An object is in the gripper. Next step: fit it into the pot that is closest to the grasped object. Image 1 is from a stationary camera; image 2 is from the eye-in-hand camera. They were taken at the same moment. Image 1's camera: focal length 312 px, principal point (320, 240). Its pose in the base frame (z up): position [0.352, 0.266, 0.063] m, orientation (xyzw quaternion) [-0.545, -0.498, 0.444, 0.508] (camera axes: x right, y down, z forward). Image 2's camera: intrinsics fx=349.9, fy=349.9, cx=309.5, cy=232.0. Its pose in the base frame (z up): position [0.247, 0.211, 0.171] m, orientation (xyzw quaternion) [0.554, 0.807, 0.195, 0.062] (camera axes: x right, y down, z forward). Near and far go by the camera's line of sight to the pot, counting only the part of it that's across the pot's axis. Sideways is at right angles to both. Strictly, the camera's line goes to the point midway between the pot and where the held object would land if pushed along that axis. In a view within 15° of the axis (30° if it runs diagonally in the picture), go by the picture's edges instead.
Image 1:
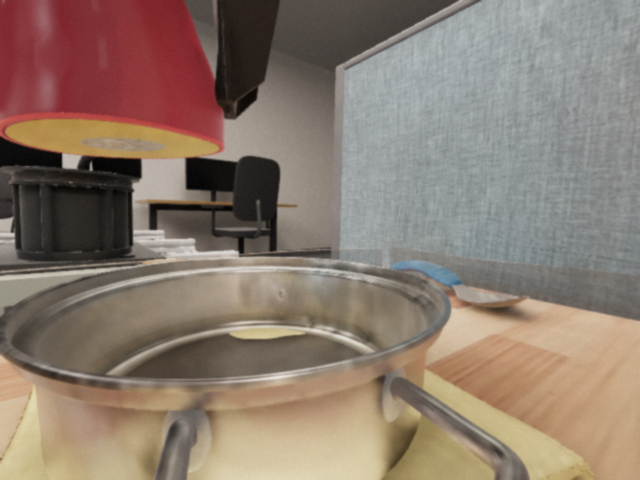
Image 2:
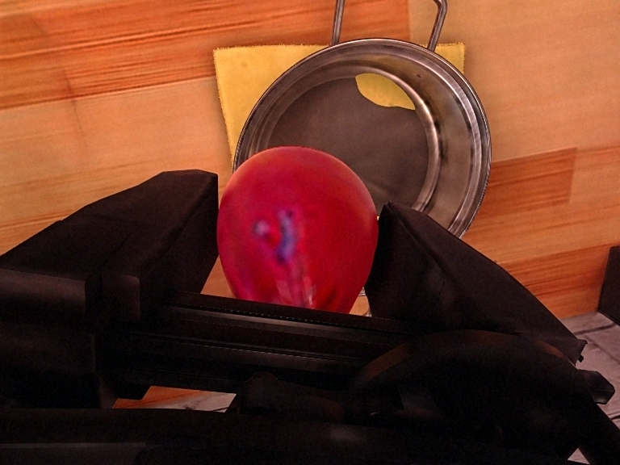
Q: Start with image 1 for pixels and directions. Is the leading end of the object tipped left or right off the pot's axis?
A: right

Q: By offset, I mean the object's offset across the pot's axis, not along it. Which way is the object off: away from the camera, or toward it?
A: toward

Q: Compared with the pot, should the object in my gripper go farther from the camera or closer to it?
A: It should go farther from the camera.

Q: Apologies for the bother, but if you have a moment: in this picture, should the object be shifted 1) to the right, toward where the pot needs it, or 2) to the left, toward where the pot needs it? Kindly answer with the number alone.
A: 1

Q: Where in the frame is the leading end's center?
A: (124, 144)

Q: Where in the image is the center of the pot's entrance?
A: (257, 283)

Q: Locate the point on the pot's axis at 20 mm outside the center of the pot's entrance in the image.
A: (257, 210)

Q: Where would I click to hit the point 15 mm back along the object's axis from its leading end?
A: (117, 72)

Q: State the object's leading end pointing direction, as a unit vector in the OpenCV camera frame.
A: [0.03, 0.99, 0.11]

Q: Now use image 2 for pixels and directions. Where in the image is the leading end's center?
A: (294, 220)

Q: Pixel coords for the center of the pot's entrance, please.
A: (366, 184)

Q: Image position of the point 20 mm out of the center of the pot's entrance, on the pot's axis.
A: (382, 200)

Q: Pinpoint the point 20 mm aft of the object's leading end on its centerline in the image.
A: (296, 250)

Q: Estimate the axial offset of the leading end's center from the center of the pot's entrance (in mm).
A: 34

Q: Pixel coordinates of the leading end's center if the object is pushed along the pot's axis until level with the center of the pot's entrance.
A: (287, 189)

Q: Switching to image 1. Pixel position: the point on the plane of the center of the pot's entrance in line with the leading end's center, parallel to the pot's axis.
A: (129, 296)

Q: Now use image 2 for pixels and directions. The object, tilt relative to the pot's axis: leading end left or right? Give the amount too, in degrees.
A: 3 degrees right

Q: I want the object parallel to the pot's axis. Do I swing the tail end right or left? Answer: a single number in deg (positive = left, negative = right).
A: -3

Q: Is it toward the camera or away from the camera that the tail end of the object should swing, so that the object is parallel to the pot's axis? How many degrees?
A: 2 degrees away

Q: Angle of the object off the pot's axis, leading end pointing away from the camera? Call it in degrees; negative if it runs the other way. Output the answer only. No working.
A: 2
